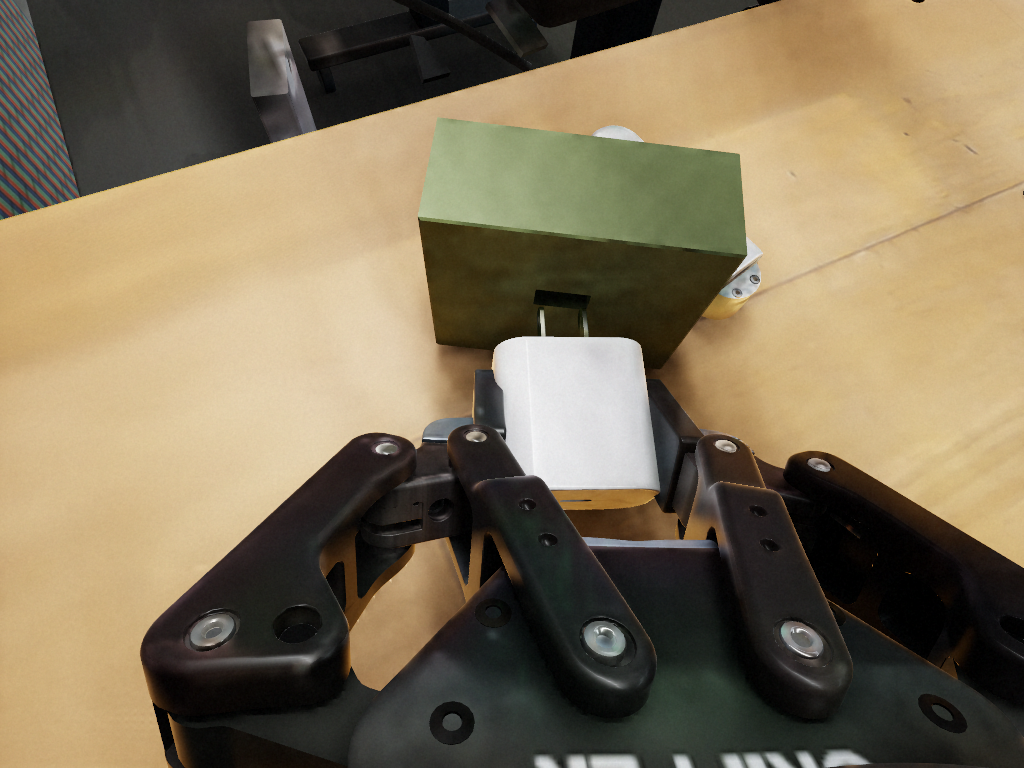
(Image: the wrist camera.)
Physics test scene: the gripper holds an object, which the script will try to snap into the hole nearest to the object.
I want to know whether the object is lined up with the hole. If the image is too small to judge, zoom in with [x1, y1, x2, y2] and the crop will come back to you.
[430, 260, 660, 490]
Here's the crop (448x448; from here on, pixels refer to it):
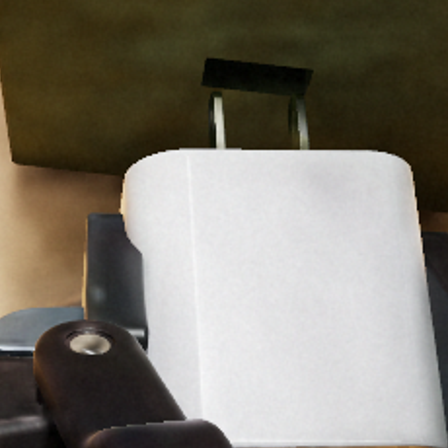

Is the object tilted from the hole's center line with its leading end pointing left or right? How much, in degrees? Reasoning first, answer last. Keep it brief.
Leading end at [255, 97]
50 mm back along its center line: [279, 412]
If it were straight, that would be at [232, 411]
The difference has a component of 47.3 px right
At about 7.27 px/mm, that's 47.3 / 7.27 = 6.5 mm
Its tail end leans asin(6.5 / 50) = 7° that way, so its leading end points left
=> Left, 7°

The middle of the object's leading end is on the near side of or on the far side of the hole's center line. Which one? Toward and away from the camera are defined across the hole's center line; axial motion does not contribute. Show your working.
Leading end at [255, 97], hole at [256, 78]
Gap along the axis ≈ 1.5 mm
Pushed straight in, it lands at [255, 88]
Its miss has a component of 10.7 px to the far side
Scale that way ≈ 3.36 px/mm
Offset = 10.7 / 3.36 = 3.2 mm
=> Far side
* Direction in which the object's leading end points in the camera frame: [-0.03, -0.92, 0.39]
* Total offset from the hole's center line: 3.2 mm
